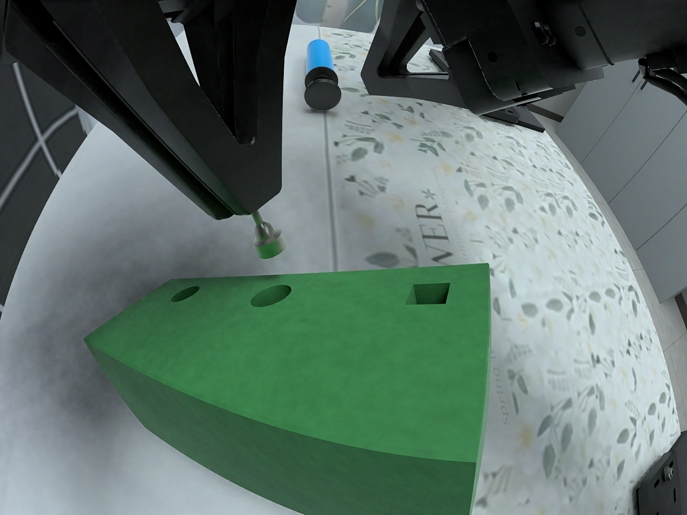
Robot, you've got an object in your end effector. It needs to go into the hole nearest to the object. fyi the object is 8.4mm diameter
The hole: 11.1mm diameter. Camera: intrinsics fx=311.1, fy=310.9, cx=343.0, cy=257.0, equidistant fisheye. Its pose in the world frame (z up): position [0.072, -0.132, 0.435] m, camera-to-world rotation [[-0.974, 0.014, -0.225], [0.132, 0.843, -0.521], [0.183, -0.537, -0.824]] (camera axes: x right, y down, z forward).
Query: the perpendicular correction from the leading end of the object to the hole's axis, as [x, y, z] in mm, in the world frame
[3.5, 7.4, 4.9]

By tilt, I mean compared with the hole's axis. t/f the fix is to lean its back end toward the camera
false

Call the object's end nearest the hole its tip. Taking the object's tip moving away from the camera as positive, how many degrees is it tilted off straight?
11°

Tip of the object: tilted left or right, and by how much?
Right by 7°

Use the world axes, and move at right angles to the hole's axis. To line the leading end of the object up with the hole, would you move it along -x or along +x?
+x

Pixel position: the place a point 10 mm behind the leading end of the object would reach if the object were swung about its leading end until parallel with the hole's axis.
(261, 214)

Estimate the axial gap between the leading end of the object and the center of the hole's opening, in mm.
9 mm

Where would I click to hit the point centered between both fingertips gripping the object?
(247, 206)

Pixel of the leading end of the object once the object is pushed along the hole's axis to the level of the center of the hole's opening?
(282, 278)

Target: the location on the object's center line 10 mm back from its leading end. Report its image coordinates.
(257, 218)

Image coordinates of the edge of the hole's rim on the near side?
(273, 304)

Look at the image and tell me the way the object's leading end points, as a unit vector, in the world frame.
[-0.39, 0.42, -0.82]

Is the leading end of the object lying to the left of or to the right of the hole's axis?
Right

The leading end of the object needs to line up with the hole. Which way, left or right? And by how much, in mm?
Left, 5 mm

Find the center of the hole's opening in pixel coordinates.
(270, 295)

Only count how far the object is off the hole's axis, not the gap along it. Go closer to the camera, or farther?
Closer.

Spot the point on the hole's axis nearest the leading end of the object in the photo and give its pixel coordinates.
(258, 263)

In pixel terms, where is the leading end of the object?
(272, 249)
